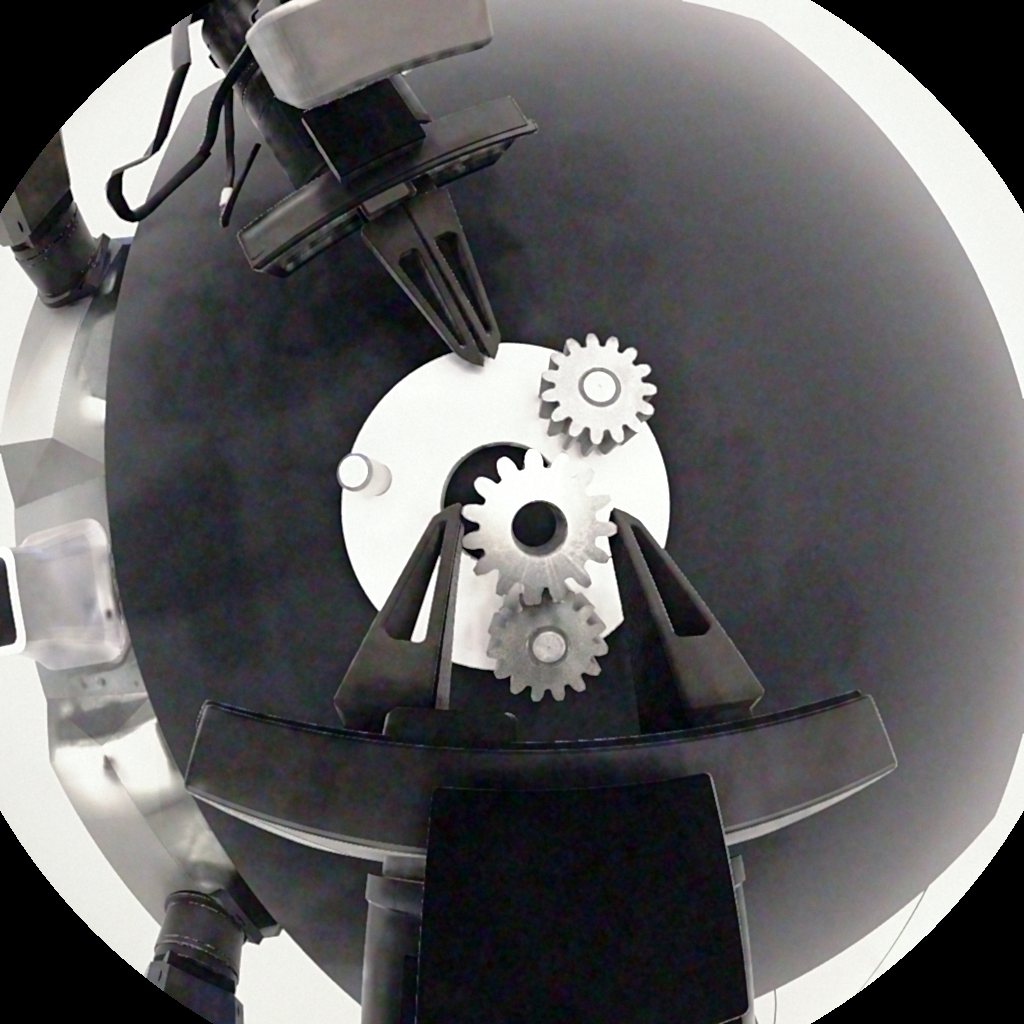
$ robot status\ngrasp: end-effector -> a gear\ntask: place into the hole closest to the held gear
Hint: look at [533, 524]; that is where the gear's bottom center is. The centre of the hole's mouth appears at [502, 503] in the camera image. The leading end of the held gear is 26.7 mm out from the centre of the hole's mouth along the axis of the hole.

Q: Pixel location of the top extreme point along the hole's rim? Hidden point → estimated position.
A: [502, 440]
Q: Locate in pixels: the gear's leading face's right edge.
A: [596, 524]
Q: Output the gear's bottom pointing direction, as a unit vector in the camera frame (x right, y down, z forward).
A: [-0.01, -0.01, 1.00]
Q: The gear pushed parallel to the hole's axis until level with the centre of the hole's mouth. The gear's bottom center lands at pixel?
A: [531, 524]
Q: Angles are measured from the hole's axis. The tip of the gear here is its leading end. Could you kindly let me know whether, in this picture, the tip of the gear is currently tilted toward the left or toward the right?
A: The tip is tilted toward the left.
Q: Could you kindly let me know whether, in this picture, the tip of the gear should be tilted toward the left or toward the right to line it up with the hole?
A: The tip should be tilted toward the right.
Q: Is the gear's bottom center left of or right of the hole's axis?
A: right
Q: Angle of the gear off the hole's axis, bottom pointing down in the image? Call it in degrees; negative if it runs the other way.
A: -3
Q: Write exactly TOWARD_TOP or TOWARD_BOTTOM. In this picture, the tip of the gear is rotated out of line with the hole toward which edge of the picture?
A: TOWARD_TOP
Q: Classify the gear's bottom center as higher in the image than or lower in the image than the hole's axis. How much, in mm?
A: lower, 8.4 mm
